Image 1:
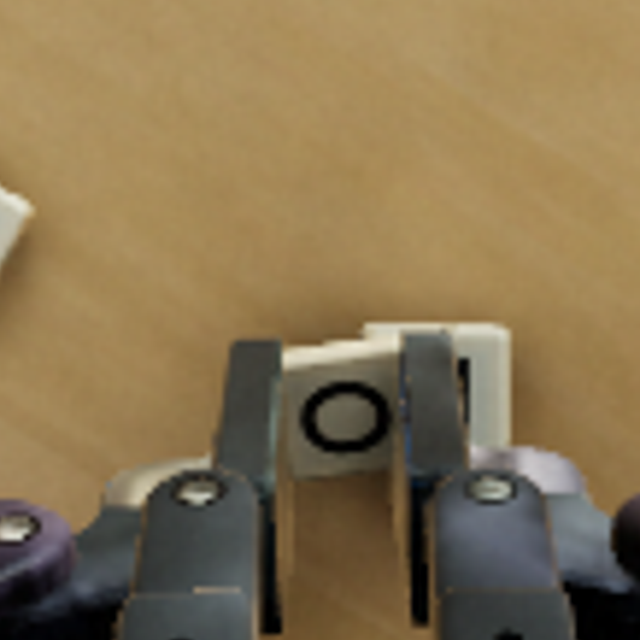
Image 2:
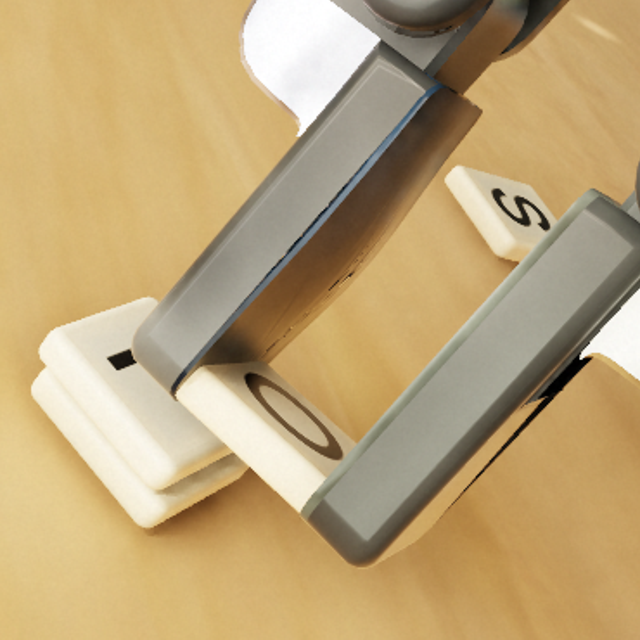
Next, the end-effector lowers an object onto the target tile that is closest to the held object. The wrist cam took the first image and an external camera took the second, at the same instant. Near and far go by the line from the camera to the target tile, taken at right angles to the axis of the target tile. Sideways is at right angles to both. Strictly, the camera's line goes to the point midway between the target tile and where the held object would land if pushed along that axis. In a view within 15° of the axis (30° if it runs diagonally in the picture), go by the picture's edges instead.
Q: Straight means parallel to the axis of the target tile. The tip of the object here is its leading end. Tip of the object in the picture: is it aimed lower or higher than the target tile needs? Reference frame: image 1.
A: higher
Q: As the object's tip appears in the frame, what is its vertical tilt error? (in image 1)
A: Tip tilted up
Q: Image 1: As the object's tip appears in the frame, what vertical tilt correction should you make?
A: Tip tilted down
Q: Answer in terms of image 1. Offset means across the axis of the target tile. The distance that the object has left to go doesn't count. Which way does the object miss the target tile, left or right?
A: left
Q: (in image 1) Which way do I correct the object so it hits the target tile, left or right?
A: right
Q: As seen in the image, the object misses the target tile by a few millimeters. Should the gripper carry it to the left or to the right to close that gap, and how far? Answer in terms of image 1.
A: To the right, 12.4 mm
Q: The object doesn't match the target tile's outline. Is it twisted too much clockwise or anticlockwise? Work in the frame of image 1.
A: anticlockwise
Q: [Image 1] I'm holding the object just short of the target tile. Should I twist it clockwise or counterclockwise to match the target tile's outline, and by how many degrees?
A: Clockwise, 7 degrees.
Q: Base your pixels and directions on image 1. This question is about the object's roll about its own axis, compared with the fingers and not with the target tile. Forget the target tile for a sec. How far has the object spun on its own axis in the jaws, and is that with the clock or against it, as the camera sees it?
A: 8 degrees against the clock
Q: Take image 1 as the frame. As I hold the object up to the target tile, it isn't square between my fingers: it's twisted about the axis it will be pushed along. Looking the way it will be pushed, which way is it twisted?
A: Counterclockwise
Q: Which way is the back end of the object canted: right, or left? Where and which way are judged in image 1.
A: It's canted right.
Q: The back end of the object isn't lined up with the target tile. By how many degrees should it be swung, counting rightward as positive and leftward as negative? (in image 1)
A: -5°
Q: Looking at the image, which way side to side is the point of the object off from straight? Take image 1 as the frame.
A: Left
